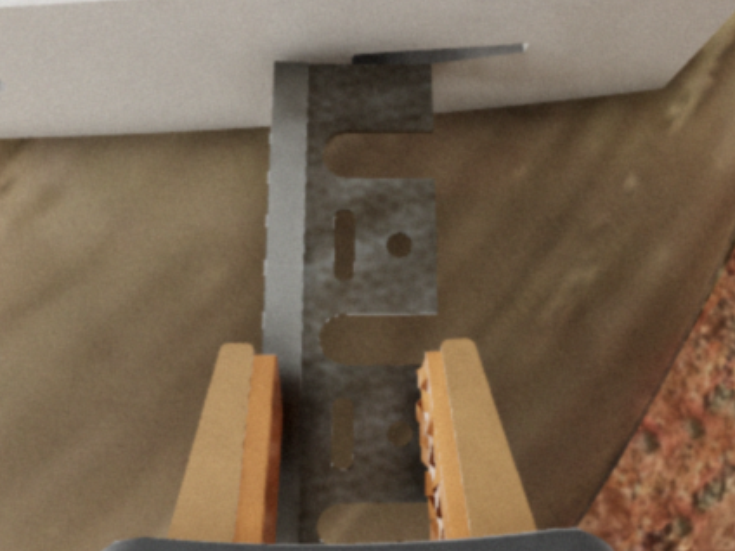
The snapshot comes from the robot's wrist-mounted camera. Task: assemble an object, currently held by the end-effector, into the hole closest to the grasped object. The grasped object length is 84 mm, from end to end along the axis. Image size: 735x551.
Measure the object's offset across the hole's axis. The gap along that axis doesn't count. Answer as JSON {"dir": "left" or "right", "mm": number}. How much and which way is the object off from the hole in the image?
{"dir": "left", "mm": 14.2}

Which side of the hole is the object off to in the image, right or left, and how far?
Left, 14.2 mm

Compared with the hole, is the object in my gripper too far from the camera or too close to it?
It's too close to the camera.

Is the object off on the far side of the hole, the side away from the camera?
No

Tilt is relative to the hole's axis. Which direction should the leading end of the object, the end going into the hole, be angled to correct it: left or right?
left

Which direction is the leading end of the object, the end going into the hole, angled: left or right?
right

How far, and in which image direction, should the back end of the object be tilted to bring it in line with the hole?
5° to the right
